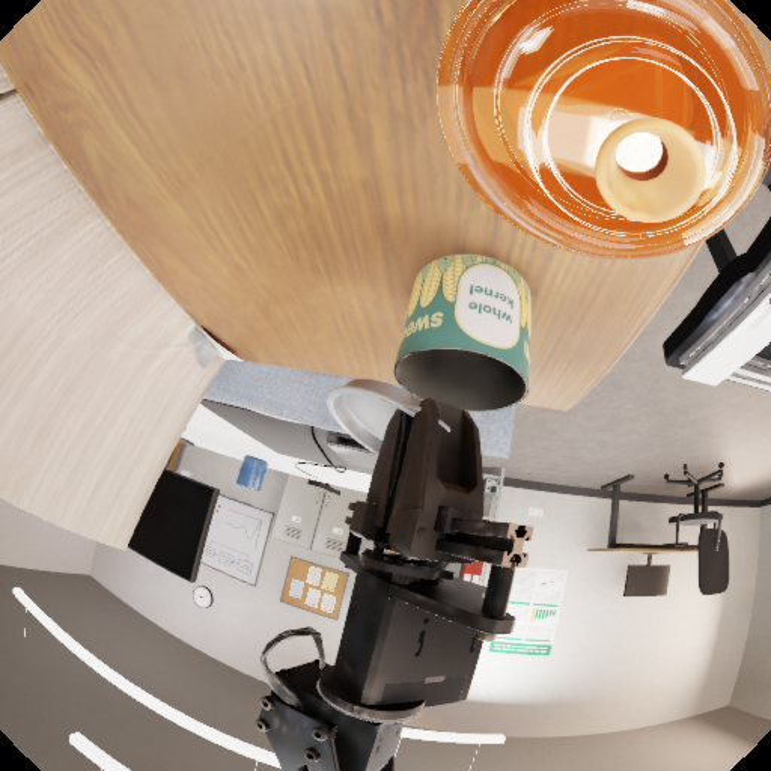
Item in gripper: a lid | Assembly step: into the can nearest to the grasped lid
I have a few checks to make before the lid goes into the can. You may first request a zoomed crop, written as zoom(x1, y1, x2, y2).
zoom(200, 250, 540, 590)
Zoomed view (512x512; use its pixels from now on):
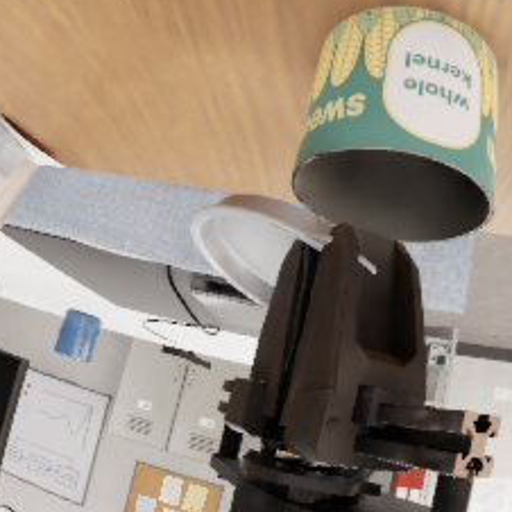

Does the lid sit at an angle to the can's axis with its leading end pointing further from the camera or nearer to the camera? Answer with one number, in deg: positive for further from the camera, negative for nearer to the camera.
8

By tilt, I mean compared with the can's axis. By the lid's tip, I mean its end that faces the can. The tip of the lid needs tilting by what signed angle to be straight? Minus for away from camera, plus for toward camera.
+8°

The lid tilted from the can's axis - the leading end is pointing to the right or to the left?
right

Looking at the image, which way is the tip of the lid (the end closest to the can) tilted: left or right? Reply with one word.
right
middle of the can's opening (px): [391, 201]
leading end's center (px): [299, 259]
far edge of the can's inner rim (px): [379, 236]
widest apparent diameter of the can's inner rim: 195 px
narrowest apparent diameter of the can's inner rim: 87 px
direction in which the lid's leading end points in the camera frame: [0.47, -0.76, 0.46]
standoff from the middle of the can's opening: 24 mm
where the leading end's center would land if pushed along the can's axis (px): [315, 187]
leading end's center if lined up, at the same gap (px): [379, 274]
